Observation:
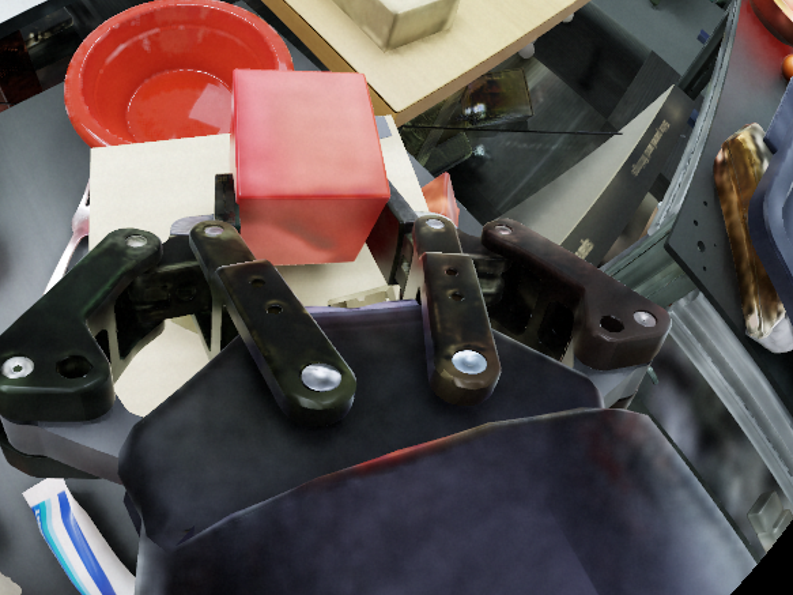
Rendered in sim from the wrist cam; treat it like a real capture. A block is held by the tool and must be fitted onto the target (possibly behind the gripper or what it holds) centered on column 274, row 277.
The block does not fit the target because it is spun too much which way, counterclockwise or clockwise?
clockwise
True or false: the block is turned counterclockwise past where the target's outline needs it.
False
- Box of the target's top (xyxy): [90, 112, 491, 480]
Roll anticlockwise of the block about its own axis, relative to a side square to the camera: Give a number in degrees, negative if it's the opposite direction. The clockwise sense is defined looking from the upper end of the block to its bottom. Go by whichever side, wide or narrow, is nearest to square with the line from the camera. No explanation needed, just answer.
16
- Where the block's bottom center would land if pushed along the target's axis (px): (285, 223)
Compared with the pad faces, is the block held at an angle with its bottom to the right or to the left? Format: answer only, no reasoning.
Right
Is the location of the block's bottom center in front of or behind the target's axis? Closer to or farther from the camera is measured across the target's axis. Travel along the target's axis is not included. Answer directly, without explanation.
Behind
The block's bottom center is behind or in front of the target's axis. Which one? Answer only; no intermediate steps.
Behind
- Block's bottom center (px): (289, 207)
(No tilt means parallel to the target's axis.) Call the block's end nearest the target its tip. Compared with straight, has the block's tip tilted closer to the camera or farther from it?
Farther from the camera.
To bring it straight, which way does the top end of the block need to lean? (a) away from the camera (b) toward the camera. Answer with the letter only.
a
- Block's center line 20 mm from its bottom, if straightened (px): (295, 180)
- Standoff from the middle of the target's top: 14.4 mm
